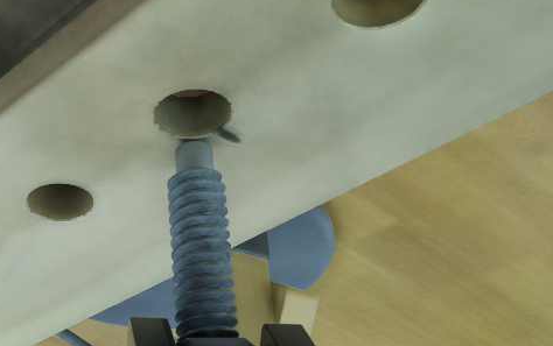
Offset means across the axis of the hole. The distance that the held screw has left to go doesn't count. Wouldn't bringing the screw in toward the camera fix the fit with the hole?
Yes
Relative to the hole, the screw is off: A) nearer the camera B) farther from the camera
B
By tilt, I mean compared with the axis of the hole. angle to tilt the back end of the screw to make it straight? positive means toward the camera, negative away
+7°
